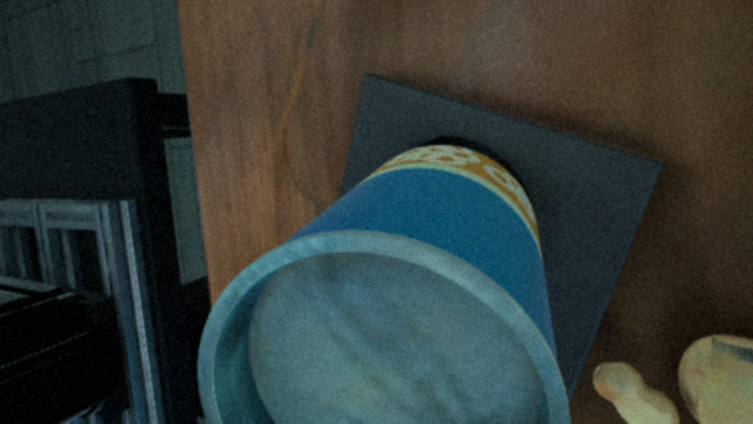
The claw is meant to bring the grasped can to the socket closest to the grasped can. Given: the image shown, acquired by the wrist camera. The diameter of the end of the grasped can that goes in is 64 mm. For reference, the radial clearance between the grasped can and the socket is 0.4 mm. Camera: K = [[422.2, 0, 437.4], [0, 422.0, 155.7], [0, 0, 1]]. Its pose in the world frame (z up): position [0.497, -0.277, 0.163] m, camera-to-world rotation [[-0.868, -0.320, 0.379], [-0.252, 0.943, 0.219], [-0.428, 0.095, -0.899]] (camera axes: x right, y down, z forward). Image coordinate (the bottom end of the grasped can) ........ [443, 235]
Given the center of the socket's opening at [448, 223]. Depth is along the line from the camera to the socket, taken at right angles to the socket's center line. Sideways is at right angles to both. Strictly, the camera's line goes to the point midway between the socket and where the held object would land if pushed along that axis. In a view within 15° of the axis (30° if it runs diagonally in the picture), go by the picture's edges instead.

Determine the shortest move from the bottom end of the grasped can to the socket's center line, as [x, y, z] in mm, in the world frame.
[2.6, -0.8, 0.0]

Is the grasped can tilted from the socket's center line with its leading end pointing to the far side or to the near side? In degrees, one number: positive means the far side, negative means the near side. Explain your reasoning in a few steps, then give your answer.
Leading end at [443, 235]
50 mm back along its center line: [409, 319]
If it were straight, that would be at [356, 290]
The difference has a component of 25.9 px to the near side
At about 3.33 px/mm, that's 25.9 / 3.33 = 7.8 mm
Its rear end leans asin(7.8 / 50) = 9° that way, so its leading end points to the far side
Answer: 9

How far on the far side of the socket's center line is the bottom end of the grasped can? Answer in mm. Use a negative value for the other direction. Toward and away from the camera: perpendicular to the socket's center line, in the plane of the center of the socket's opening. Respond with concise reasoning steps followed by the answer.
Leading end at [443, 235], socket at [448, 223]
Gap along the axis ≈ 9.8 mm
Pushed straight in, it lands at [454, 228]
Its miss has a component of 2.5 px to the near side
Scale that way ≈ 2.4 px/mm
Offset = 2.5 / 2.4 = 1.0 mm
Answer: -1.0

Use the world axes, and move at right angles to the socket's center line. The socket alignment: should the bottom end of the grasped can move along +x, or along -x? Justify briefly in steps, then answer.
Move toward the bottom of the picture ≈ -2.5 mm, along [-0.78, 0.63, 0.00]
Move to the far side ≈ 1.0 mm, along [0.63, 0.78, 0.00]
x: -2.5 × -0.78 + 1.0 × 0.63 = 2.6 mm
Answer: +x

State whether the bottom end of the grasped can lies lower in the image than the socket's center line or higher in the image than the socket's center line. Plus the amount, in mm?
lower, 2.5 mm

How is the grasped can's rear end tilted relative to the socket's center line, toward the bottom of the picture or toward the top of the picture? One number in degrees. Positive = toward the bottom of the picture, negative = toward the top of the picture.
14

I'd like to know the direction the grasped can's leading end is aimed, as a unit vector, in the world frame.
[0.28, -0.03, -0.96]

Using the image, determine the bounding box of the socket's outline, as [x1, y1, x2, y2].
[375, 136, 536, 309]

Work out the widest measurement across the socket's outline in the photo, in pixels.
178 px

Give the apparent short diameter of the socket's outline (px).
156 px

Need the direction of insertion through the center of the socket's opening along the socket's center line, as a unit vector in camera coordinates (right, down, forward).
[0.43, -0.09, 0.90]

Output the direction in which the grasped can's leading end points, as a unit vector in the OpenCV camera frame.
[0.17, -0.21, 0.96]

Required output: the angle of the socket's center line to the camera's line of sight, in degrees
28°
